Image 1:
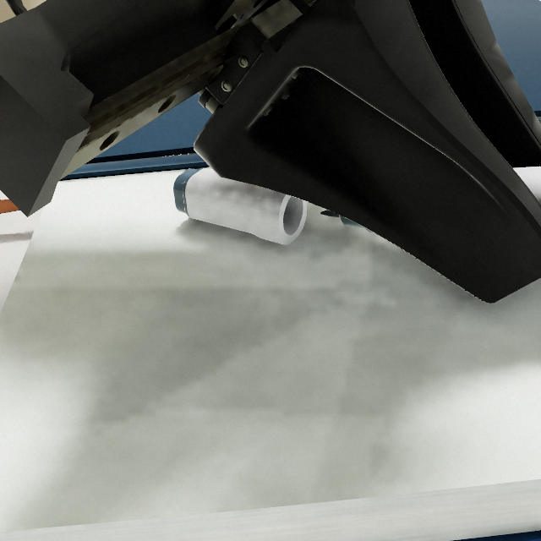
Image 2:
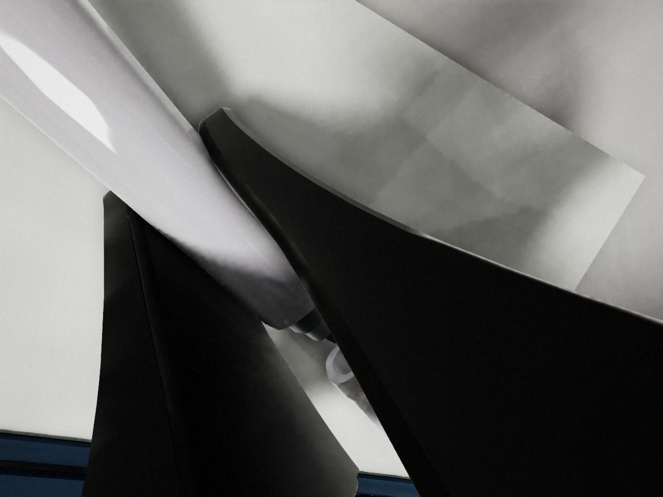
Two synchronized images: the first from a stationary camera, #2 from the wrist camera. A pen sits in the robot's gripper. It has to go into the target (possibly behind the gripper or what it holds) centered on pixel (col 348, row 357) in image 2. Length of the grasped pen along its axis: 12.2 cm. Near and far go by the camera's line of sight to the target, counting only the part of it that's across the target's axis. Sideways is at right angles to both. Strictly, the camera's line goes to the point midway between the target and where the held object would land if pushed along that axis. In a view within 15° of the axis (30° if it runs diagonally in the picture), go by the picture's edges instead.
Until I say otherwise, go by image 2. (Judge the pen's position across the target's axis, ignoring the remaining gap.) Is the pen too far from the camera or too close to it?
Too close to the camera, by 3 mm.
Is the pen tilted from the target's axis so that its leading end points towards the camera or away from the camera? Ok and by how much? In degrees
14.5° away
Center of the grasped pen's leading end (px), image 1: (321, 213)
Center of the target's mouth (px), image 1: (293, 214)
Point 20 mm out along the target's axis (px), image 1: (361, 229)
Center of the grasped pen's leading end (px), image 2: (335, 342)
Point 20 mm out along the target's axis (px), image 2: (309, 311)
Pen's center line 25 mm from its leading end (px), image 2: (284, 290)
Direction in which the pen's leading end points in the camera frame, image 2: [0.48, 0.66, 0.57]
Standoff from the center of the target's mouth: 0.009 m
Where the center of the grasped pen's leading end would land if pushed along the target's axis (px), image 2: (352, 362)
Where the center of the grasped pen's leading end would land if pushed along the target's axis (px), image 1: (291, 206)
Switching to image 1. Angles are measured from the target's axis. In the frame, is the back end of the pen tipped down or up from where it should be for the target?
up
